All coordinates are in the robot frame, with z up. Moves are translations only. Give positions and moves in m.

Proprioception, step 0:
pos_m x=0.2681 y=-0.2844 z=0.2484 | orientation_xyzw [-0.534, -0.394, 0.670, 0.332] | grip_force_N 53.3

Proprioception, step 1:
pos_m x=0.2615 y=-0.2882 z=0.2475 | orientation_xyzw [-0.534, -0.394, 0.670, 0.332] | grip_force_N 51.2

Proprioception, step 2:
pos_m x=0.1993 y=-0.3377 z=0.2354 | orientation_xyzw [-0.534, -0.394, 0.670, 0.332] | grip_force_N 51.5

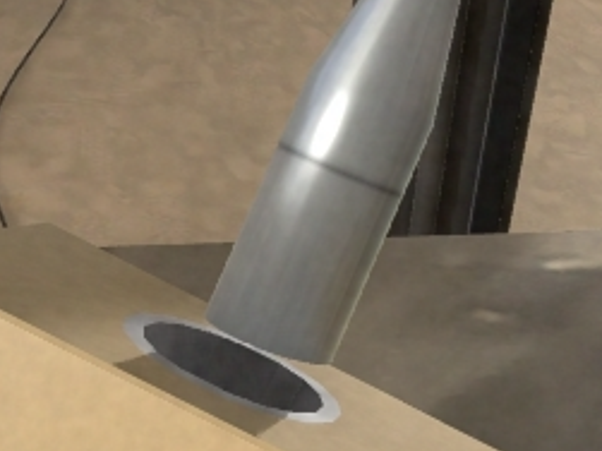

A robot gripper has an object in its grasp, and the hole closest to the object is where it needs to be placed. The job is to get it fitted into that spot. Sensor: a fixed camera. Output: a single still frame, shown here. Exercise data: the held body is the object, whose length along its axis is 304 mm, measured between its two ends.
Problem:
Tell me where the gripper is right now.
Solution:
x=0.1993 y=-0.3377 z=0.2354
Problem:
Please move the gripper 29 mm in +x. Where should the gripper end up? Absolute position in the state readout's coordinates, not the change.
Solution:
x=0.2283 y=-0.3377 z=0.2354
